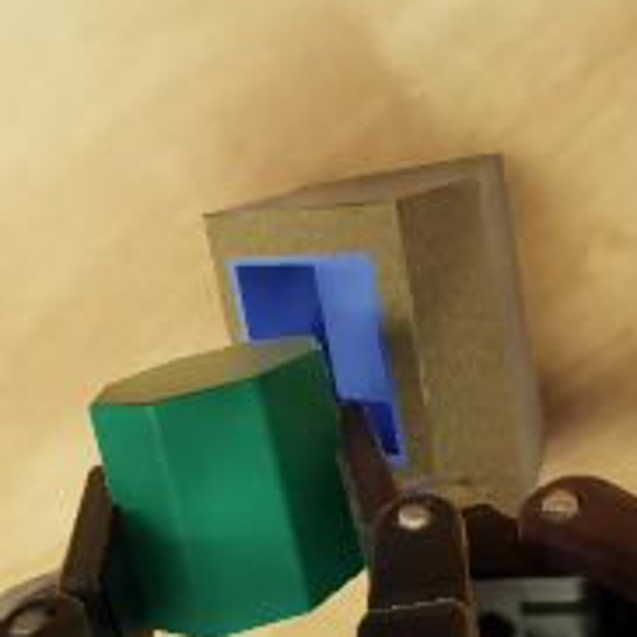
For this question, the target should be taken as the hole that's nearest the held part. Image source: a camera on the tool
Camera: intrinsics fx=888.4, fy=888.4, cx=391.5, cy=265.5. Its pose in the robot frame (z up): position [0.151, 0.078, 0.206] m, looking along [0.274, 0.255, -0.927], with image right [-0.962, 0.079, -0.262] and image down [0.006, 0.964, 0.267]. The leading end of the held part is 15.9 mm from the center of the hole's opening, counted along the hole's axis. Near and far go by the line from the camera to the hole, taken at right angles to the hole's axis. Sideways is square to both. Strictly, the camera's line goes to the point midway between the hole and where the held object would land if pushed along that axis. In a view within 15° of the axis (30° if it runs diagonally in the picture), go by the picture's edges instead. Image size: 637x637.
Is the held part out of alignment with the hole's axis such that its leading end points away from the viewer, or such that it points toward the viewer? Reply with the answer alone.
away
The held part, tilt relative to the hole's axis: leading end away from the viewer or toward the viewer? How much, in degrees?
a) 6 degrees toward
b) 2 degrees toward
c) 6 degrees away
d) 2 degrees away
c
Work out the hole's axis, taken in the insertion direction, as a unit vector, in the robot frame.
[-0.42, 0.00, -0.91]
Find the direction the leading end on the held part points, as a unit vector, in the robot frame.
[-0.34, 0.04, -0.94]
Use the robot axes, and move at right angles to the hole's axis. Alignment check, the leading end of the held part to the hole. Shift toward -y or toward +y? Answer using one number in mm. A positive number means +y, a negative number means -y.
-7.6
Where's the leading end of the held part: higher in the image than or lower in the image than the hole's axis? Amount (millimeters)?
13.2 mm lower
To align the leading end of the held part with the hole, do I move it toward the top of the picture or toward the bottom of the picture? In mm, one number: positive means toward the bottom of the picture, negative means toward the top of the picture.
-13.2
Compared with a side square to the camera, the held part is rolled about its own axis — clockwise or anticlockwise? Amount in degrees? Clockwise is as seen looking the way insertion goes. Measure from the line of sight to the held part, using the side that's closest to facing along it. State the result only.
20 degrees clockwise
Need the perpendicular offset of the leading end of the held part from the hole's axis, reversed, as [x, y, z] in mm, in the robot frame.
[12.3, -7.6, -5.8]
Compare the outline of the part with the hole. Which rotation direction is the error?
Counterclockwise
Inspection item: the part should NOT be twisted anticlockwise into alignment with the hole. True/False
True
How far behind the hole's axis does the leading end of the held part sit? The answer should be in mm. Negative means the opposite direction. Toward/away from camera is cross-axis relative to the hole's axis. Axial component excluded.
-8.2
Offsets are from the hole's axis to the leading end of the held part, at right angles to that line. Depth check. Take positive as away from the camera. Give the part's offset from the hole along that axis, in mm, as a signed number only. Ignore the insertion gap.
-8.2
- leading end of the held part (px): [306, 433]
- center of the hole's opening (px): [312, 355]
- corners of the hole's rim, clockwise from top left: [234, 264], [365, 263], [399, 456], [268, 432]
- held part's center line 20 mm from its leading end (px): [229, 476]
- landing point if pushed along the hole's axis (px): [364, 403]
